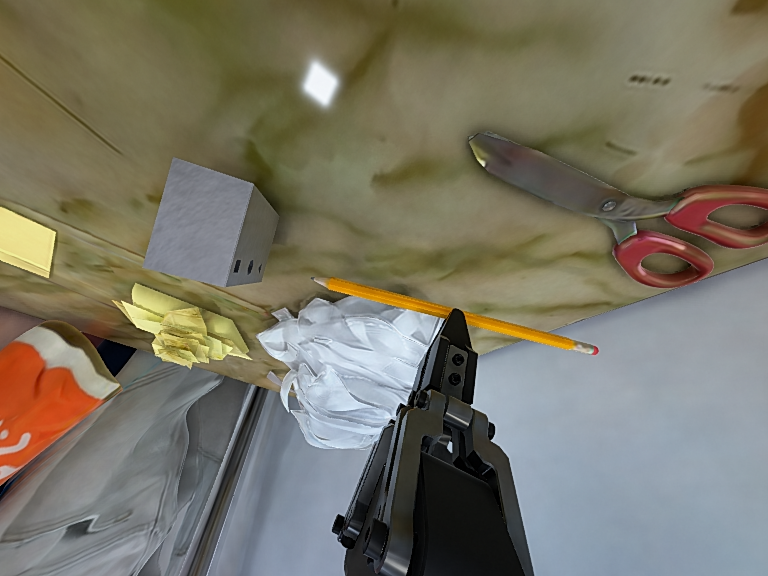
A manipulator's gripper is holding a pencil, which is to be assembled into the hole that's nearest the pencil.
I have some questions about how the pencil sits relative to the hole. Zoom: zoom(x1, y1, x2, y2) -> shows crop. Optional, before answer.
zoom(190, 160, 370, 340)
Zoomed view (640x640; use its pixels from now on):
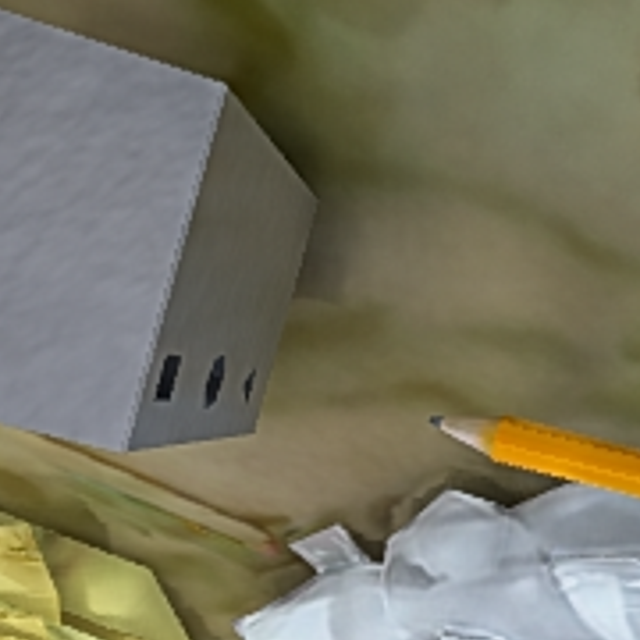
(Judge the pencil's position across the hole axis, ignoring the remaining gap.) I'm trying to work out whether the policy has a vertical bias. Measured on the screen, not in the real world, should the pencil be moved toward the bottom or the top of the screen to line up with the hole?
Bottom
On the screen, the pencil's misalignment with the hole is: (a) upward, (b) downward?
(a) upward
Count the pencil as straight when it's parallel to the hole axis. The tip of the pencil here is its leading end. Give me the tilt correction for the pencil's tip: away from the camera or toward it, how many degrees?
Toward the camera, 7°
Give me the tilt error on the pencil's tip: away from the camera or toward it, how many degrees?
Away from the camera, 7°
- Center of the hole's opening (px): (214, 381)
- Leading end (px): (430, 419)
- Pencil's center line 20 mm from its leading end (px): (549, 450)
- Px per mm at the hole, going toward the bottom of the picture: 6.4
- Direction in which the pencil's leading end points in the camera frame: [-0.96, -0.25, -0.10]
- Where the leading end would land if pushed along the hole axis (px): (219, 363)
